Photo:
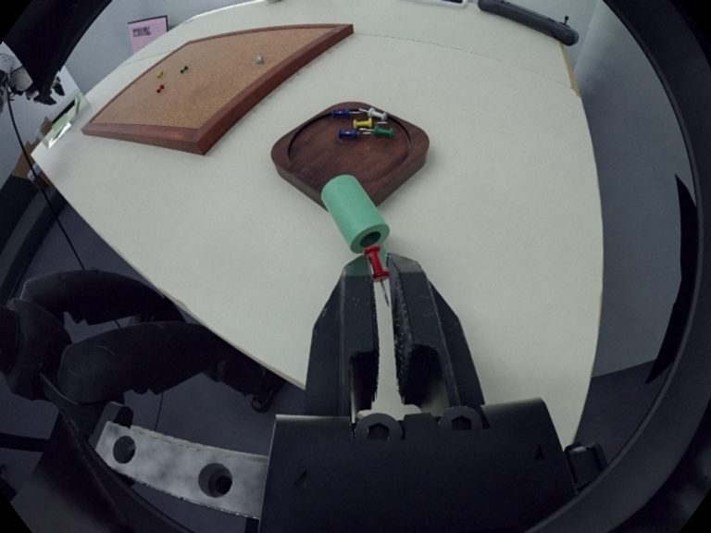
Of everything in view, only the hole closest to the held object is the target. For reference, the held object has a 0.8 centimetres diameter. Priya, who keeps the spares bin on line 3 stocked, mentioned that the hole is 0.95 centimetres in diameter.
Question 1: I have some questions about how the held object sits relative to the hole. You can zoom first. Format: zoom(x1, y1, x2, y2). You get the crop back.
zoom(310, 200, 450, 340)
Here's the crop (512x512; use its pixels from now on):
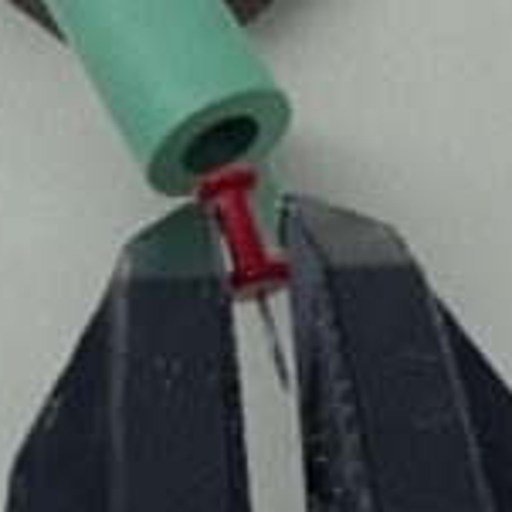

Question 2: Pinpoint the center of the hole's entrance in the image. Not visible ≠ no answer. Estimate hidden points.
(221, 145)

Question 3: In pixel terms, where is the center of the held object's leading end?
(224, 178)

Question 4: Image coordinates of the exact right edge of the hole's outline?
(258, 122)

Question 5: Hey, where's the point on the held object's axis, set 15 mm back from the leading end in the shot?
(264, 311)

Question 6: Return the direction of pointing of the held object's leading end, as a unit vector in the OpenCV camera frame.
[-0.24, -0.90, 0.36]

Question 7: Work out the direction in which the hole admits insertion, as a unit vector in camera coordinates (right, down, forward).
[-0.43, -0.79, 0.44]

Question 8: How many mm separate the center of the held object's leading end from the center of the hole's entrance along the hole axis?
4.7 mm

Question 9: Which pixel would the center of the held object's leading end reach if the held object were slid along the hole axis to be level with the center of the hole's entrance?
(204, 144)

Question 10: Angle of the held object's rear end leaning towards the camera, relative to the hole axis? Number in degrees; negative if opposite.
-3

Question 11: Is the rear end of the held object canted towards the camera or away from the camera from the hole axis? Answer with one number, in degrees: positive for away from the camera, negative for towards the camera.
3

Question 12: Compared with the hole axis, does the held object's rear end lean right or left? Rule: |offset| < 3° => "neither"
Left

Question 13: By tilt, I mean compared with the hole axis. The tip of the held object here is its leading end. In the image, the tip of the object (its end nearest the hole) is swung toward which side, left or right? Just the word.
right

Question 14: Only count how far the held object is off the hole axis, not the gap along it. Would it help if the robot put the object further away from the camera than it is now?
Yes

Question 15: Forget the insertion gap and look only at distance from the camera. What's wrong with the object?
Too close to the camera.

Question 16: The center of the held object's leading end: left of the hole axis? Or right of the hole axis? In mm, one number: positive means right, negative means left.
-1.5
